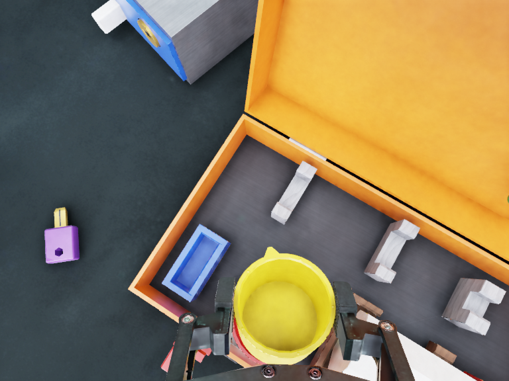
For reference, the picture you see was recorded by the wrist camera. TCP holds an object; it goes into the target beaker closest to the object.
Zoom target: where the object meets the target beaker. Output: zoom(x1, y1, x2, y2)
zoom(160, 191, 350, 381)
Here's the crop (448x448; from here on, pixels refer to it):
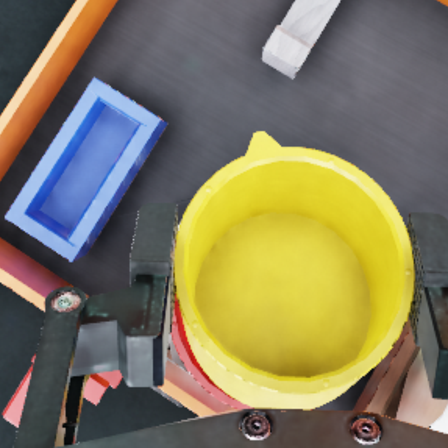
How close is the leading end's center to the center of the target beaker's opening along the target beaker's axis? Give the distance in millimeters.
Unclear when looking along the axis: roughly 3 to 28 mm. A look from the side would settle it.
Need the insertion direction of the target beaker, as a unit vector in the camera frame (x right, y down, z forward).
[0.03, 0.20, 0.98]
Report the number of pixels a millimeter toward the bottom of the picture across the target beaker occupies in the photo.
4.0
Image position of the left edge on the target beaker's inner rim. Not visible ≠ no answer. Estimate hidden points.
(175, 302)
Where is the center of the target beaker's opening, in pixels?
(272, 302)
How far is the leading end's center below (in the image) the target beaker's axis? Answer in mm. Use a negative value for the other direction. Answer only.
-3
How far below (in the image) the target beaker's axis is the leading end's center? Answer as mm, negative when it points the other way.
-3
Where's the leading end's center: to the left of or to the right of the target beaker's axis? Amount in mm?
right, 2 mm
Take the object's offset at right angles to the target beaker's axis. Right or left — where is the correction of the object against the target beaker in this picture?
Left
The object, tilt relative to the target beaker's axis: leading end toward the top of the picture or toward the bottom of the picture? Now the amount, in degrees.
down, 18.7°
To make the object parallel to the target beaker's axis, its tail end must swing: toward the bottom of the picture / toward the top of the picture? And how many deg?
down, 18.7°
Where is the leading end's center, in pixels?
(281, 302)
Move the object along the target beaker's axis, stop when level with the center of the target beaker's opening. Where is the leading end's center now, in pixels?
(278, 292)
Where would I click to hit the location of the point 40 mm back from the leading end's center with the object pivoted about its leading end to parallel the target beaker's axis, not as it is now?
(289, 334)
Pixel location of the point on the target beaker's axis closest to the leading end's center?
(275, 314)
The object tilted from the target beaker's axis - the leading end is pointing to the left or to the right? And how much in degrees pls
left, 1.2°
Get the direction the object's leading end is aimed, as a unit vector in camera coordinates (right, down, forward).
[0.00, 0.50, 0.87]
